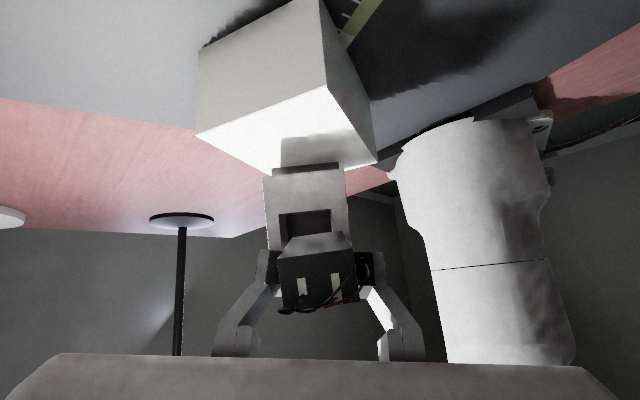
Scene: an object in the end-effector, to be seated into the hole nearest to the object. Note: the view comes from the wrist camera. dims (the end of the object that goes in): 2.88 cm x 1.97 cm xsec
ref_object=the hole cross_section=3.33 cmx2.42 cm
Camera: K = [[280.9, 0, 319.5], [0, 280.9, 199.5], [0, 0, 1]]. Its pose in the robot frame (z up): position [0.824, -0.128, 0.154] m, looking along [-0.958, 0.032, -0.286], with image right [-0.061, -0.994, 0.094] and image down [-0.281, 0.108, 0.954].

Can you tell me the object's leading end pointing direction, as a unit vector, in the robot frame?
[-0.95, 0.03, -0.30]

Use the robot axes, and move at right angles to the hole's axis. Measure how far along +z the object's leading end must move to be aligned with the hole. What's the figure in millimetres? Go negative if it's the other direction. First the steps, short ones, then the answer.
Move right ≈ -8.2 mm, along [-0.05, -0.99, 0.10]
Move toward the bottom of the picture ≈ -9.3 mm, along [-0.28, 0.11, 0.95]
z: -8.2 × 0.1 + -9.3 × 0.95 = -9.7 mm
=> -9.7

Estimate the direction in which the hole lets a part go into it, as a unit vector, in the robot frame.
[-0.96, 0.03, -0.28]

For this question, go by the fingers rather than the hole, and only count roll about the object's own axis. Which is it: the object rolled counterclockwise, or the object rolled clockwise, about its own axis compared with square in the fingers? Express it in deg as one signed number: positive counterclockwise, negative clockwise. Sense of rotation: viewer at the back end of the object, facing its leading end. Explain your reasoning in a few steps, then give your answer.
Across its leading end, its midline runs from (294, 253) to (344, 246)
Square in the fingers, that would run from (294, 249) to (344, 250)
So it's rolled about 9° counterclockwise
=> 9

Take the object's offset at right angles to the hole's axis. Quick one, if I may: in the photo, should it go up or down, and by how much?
Up, 9.3 mm

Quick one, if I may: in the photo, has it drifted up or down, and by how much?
Down, 9.3 mm

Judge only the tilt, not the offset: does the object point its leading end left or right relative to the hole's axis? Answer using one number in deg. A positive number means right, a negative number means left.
0

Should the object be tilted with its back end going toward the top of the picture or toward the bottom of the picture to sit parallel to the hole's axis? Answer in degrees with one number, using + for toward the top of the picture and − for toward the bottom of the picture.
1

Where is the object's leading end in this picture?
(319, 250)

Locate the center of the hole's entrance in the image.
(306, 230)

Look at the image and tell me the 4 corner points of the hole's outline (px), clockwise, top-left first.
(278, 214), (330, 208), (334, 247), (282, 252)

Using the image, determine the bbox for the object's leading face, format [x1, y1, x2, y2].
[292, 230, 344, 268]

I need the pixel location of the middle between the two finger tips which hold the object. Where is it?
(321, 253)

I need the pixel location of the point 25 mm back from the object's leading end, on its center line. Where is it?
(318, 260)

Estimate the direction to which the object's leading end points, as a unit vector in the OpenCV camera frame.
[0.01, -0.02, 1.00]

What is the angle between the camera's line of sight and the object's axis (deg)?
11°

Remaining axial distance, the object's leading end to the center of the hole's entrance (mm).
Can't tell exactly from nearly end-on: about 11 to 30 mm. A side view would settle it.

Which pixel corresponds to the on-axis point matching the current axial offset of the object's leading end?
(304, 233)

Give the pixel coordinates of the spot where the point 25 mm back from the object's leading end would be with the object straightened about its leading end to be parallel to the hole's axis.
(318, 259)

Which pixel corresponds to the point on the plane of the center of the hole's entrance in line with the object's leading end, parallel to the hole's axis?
(319, 245)
